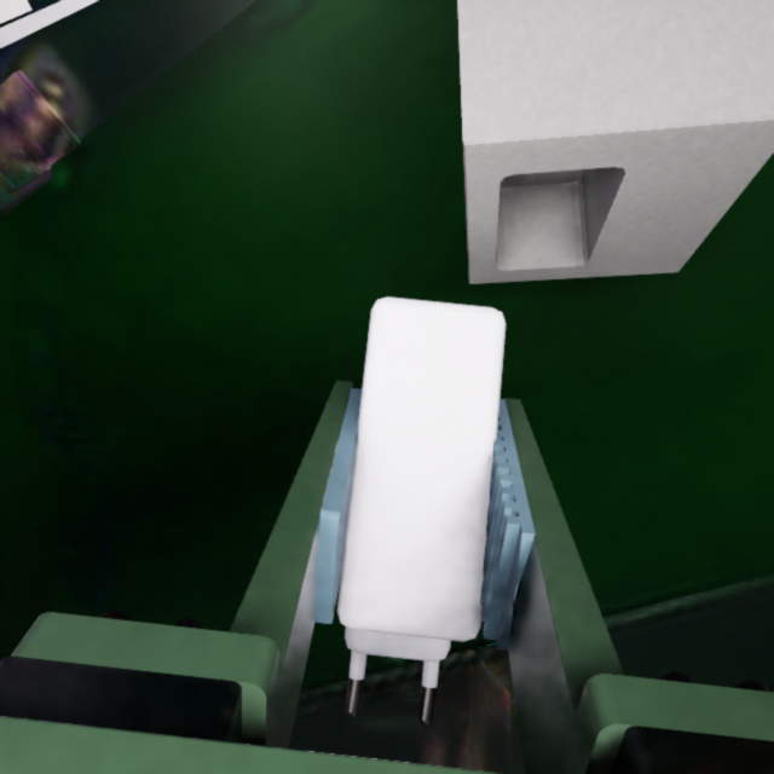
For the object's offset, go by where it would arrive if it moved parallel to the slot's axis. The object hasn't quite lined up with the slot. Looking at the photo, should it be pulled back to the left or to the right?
It should be pulled back to the right.

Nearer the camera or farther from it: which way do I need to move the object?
Farther from it.

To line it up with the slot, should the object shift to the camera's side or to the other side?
the other side

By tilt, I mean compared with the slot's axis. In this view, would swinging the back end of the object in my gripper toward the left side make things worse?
Yes

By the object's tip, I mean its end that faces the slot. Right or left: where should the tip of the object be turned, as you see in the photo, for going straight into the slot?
left

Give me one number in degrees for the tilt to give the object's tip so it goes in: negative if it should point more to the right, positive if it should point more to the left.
+7°
